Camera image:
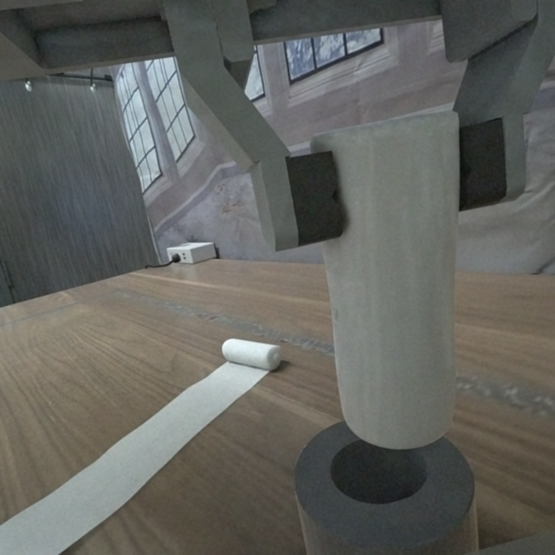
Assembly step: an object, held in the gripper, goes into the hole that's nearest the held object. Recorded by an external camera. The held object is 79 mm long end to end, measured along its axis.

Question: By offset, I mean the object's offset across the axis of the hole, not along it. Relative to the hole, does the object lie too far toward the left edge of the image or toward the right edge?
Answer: It lies too far toward the right edge.

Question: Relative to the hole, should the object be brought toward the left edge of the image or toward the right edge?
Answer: It should be brought toward the left edge.

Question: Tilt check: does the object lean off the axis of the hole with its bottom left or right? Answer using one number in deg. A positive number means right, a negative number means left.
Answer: -2

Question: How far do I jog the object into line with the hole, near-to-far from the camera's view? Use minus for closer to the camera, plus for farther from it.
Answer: +9.7 mm

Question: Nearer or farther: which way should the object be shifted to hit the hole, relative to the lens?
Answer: Farther

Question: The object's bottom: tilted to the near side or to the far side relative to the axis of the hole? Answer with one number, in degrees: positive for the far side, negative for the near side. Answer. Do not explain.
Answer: 8

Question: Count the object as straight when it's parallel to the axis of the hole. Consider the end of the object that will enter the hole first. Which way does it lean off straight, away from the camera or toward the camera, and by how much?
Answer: Away from the camera, 8°
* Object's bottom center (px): (396, 411)
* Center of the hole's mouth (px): (377, 466)
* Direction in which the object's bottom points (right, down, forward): [0.16, 0.92, 0.37]
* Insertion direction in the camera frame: [0.17, 0.96, 0.22]
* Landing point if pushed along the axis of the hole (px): (405, 489)
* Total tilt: 9°
